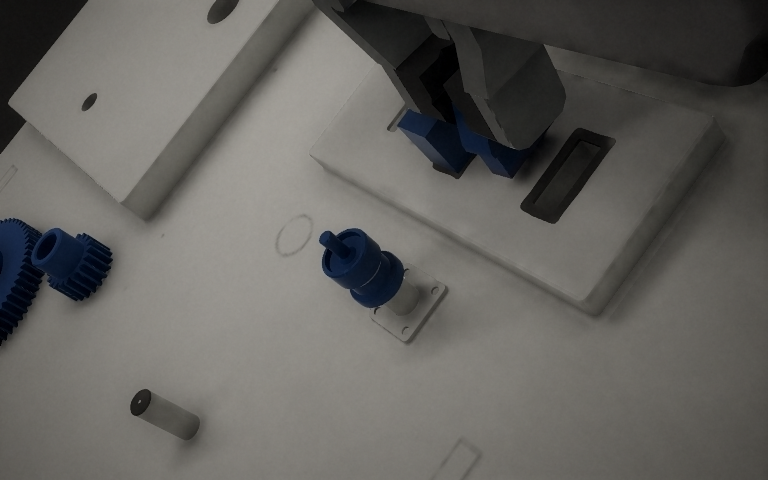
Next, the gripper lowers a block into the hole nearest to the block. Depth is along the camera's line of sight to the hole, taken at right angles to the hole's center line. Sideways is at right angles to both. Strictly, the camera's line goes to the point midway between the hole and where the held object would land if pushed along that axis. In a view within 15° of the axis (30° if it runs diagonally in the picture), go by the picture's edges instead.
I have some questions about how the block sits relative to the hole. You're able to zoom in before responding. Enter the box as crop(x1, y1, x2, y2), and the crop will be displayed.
crop(430, 60, 640, 270)
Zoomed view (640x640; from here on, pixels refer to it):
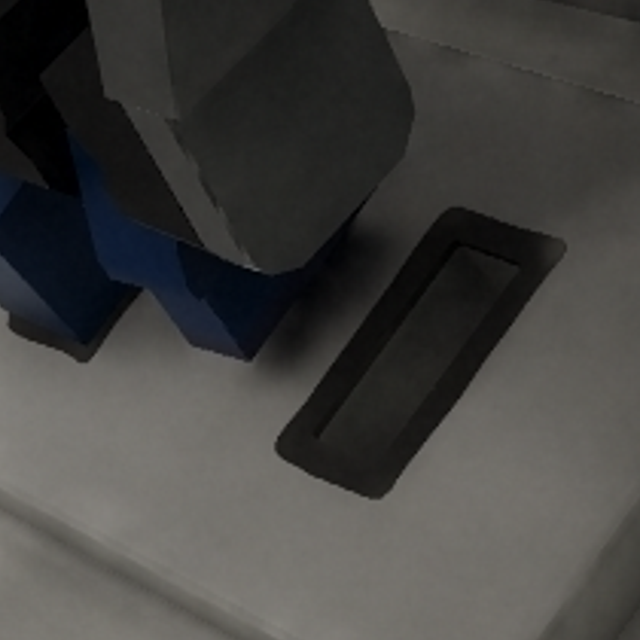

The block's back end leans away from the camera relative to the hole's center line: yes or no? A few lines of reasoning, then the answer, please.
If it were straight, the block would be seen about 47° from end-on
It's seen about 49° from end-on
Its back end leans 49 - 47 = 2° away from the camera, so its bottom points toward the camera
Final answer: yes

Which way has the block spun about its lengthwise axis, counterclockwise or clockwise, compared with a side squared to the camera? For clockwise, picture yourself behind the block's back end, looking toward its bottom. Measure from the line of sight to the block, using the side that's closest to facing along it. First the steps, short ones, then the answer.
Across its bottom, its midline runs from [219, 354] to [348, 176]
Square to the camera, that would run from [187, 330] to [383, 197]
So it's rolled about 30° counterclockwise
Final answer: counterclockwise

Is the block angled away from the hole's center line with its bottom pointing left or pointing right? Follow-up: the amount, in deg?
5° left

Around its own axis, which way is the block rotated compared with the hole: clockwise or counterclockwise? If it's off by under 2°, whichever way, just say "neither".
counterclockwise

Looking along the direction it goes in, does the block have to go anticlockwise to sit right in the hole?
No

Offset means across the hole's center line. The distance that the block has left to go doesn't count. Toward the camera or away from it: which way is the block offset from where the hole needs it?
Away

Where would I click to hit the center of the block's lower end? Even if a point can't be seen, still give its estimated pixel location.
[284, 264]

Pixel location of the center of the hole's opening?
[415, 350]

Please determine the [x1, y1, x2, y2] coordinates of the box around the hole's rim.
[308, 237, 525, 468]

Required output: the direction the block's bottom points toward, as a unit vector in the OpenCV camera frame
[0.52, 0.57, 0.64]

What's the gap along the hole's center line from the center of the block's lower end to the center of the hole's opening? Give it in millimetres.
3.6 mm

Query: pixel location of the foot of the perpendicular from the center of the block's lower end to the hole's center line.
[394, 325]

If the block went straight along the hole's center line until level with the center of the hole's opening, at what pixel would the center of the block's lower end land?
[305, 289]
